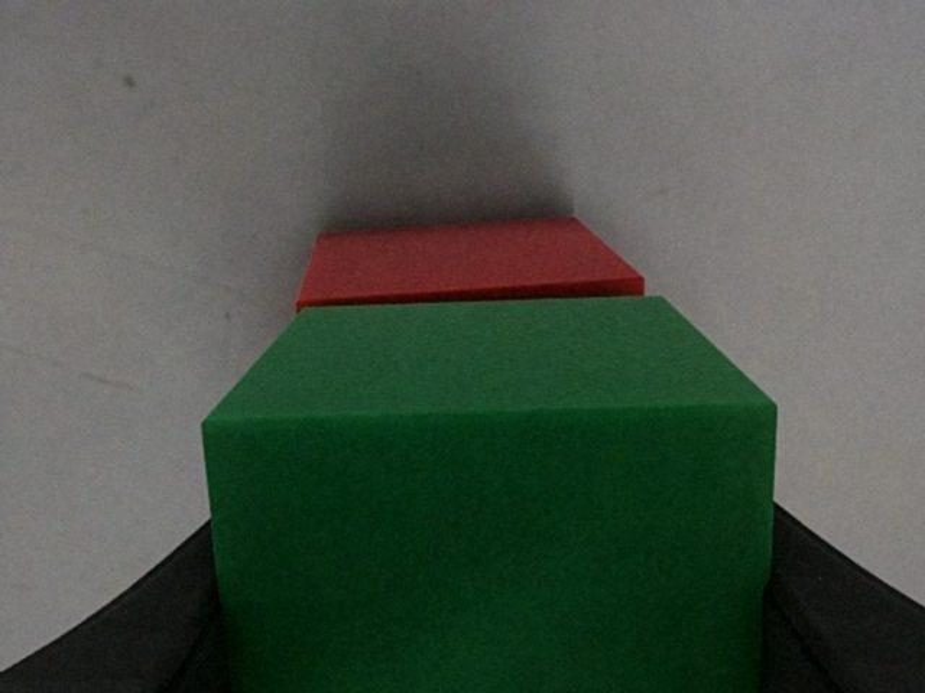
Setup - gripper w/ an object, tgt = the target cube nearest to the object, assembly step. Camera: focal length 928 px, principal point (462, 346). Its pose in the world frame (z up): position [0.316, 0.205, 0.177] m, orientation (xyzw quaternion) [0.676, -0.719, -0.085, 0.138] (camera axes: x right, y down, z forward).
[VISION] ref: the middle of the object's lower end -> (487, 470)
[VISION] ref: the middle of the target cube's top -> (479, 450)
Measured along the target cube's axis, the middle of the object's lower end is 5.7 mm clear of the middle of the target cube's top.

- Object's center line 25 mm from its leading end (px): (490, 548)
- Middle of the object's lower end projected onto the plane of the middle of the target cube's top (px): (483, 453)
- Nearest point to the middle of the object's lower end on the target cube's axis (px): (483, 466)
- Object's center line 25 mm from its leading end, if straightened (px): (510, 561)

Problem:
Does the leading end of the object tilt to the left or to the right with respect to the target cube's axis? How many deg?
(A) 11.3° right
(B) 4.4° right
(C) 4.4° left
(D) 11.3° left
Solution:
B

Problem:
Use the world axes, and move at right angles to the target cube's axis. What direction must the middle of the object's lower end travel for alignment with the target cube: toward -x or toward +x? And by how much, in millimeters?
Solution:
+x, 0.6 mm

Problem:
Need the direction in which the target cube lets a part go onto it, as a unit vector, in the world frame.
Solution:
[0.00, 0.00, -1.00]

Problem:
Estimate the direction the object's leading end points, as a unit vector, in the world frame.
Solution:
[-0.08, -0.09, -0.99]

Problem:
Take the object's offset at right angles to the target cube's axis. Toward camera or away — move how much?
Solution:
0.7 mm toward the camera.

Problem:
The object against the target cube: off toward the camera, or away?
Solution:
away

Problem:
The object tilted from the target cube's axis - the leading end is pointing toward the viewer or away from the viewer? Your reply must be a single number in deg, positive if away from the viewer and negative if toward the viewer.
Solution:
+5.4

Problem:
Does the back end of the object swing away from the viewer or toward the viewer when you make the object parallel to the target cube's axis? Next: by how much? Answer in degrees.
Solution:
Away, 5.4°
